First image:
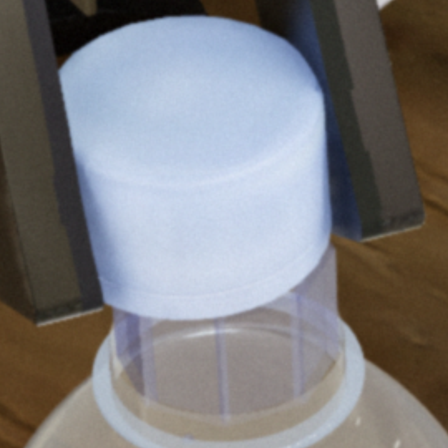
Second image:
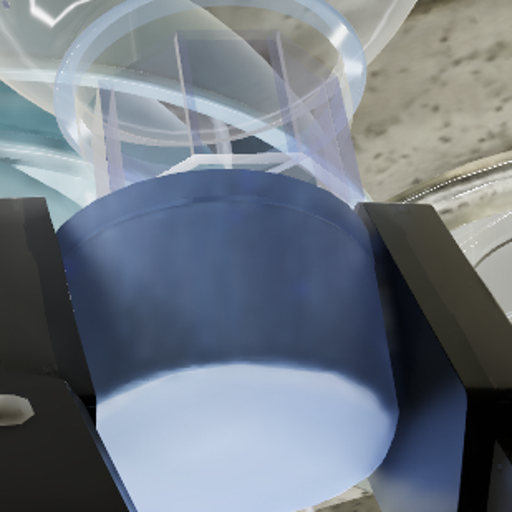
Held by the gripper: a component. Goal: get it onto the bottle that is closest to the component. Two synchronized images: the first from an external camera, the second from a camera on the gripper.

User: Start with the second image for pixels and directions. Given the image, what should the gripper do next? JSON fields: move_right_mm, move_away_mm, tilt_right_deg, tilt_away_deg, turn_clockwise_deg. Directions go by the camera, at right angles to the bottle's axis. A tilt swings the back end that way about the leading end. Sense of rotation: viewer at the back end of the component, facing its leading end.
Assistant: {"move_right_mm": 3.0, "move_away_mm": 0.8, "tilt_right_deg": 1, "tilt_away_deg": -1, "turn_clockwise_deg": 0}
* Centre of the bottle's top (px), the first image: [221, 251]
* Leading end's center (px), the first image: [193, 229]
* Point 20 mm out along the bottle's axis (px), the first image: [213, 103]
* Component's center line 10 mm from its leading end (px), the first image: [187, 157]
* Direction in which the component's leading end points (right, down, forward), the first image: [0.00, 0.75, 0.66]
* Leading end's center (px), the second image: [204, 267]
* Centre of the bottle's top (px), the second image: [232, 232]
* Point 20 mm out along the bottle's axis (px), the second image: [262, 421]
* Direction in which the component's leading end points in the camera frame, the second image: [-0.03, -0.77, 0.63]
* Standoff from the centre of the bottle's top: 3.9 mm
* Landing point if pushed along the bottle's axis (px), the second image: [199, 232]
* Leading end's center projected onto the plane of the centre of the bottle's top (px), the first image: [194, 257]
